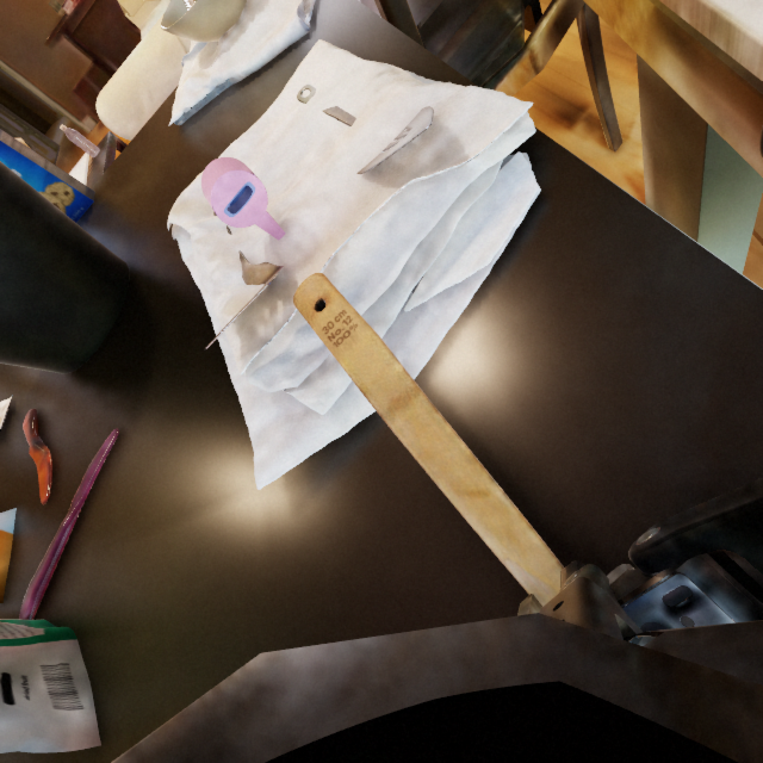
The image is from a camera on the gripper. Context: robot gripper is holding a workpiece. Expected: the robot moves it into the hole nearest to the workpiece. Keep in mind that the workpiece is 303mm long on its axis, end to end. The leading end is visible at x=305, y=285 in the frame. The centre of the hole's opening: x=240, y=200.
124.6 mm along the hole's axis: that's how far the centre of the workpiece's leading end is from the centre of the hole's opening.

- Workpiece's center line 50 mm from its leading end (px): x=354, y=344
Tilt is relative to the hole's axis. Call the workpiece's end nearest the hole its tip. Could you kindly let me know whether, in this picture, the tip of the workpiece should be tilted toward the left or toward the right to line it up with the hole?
The tip should be tilted toward the right.
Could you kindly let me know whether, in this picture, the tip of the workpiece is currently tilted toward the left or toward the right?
The tip is tilted toward the left.
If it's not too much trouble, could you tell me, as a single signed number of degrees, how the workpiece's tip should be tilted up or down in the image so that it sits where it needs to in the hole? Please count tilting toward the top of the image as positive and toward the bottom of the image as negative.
-6°
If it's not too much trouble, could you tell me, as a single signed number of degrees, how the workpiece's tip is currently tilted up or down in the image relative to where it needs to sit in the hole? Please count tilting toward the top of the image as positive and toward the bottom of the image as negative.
+6°
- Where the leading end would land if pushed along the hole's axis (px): x=240, y=200
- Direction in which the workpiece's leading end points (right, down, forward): [-0.55, -0.67, 0.51]
